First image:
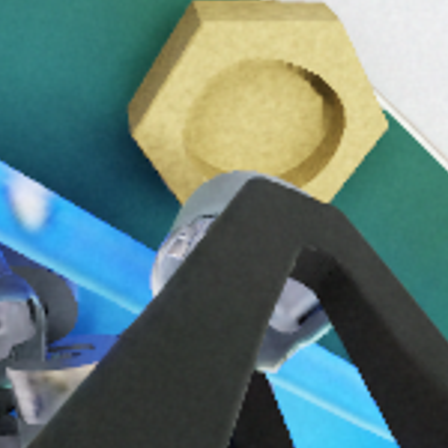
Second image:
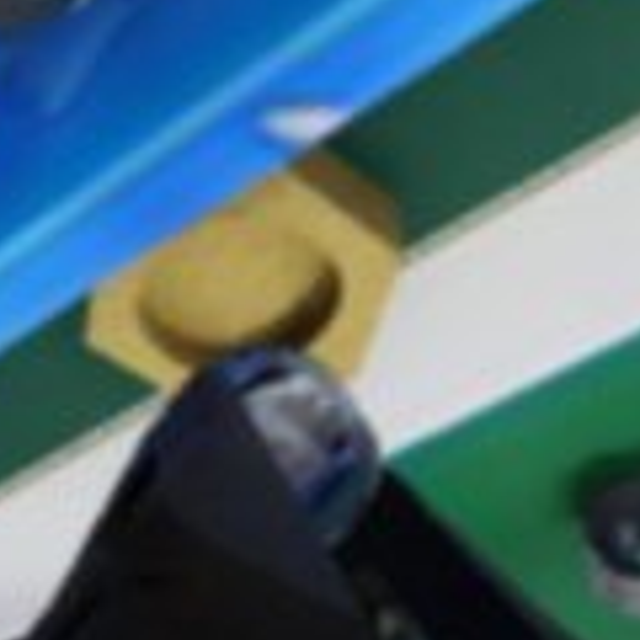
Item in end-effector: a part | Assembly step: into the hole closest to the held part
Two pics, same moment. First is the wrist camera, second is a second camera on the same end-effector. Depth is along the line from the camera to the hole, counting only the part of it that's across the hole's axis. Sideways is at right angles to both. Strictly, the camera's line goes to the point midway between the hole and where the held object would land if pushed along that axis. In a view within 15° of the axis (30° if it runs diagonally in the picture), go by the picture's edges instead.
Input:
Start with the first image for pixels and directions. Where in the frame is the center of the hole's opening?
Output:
(265, 130)
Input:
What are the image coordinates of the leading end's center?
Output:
(262, 250)
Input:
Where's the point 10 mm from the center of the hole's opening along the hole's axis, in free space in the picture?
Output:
(277, 156)
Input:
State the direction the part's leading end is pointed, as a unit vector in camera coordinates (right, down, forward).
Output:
[0.24, -0.54, 0.81]
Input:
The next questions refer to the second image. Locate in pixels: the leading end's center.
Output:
(257, 442)
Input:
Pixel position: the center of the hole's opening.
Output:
(238, 302)
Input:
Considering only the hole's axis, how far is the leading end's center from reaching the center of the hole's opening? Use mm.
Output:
38.3 mm
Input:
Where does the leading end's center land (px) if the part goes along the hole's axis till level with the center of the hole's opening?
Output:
(253, 257)
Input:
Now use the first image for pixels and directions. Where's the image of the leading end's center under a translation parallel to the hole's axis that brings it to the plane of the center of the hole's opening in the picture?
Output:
(219, 130)
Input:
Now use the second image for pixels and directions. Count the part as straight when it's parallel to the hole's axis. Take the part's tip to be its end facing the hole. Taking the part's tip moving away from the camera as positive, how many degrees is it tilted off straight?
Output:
21°
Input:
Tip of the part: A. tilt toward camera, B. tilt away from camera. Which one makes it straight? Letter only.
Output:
A
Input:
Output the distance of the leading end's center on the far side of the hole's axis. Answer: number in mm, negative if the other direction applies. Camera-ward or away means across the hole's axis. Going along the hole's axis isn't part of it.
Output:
-9.0
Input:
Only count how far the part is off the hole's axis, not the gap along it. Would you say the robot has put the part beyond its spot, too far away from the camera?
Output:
No
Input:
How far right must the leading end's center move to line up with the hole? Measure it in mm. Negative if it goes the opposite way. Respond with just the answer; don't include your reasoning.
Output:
-2.5
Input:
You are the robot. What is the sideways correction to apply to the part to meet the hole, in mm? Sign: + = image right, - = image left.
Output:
-2.5 mm
